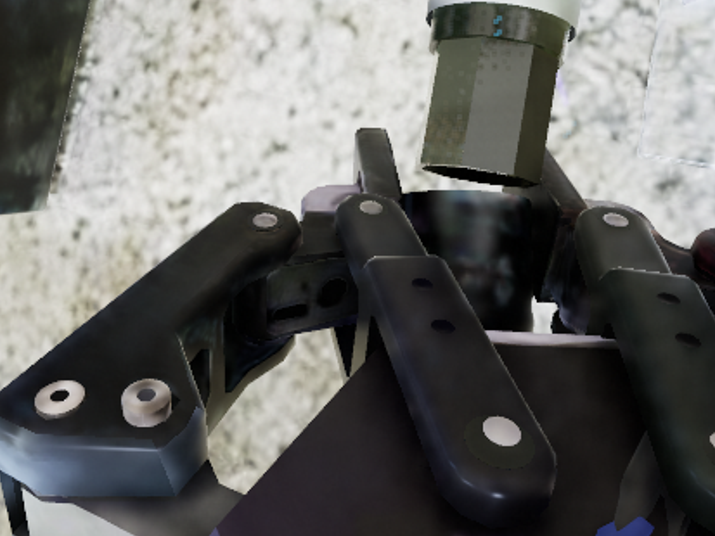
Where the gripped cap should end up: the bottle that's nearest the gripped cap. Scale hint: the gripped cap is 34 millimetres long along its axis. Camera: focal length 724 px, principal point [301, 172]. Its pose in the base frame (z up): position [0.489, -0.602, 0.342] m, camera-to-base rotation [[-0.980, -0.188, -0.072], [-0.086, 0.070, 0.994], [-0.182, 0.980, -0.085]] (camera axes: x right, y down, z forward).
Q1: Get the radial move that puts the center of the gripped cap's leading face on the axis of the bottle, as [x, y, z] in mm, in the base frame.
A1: [-0.3, -8.6, 0.0]

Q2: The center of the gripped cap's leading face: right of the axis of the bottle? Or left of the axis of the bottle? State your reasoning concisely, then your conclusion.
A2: Leading end at [456, 202], bottle at [474, 176]
Gap along the axis ≈ 5.4 mm
Pushed straight on, it lands at [460, 178]
Its miss has a component of 13.6 px left
Scale that way ≈ 4.86 px/mm
Offset = 13.6 / 4.86 = 2.8 mm
Final answer: Left

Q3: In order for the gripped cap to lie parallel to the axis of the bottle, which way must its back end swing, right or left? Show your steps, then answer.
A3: Leading end at [456, 202]
10 mm back along its center line: [456, 248]
If it were straight, that would be at [449, 248]
The difference has a component of 7.7 px right
At about 4.78 px/mm, that's 7.7 / 4.78 = 1.6 mm
Its back end leans asin(1.6 / 10) = 9° that way, so its leading end points left
Final answer: Left

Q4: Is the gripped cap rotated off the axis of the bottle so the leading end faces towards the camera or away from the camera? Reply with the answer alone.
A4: Away

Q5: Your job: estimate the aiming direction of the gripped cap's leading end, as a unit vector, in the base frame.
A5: [0.13, 0.13, -0.98]

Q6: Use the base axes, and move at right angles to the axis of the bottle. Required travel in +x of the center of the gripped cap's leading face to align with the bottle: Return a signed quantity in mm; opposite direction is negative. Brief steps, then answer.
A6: Move right ≈ 2.8 mm, along [-0.96, -0.29, 0.00]
Move away from the camera ≈ -8.2 mm, along [-0.29, 0.96, 0.00]
x: 2.8 × -0.96 + -8.2 × -0.29 = -0.3 mm
Final answer: -0.3

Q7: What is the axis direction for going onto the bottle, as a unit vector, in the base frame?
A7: [0.00, 0.00, -1.00]

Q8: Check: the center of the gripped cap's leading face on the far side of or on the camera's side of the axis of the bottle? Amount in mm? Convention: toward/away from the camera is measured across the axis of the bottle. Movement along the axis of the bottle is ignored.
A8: Unclear from this view: somewhere between 2.0 mm to the far side and 15.0 mm to the far side. I'd look again from closer, or from another side.
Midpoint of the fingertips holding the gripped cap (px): [444, 168]
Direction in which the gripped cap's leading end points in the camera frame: [0.04, -0.98, 0.20]
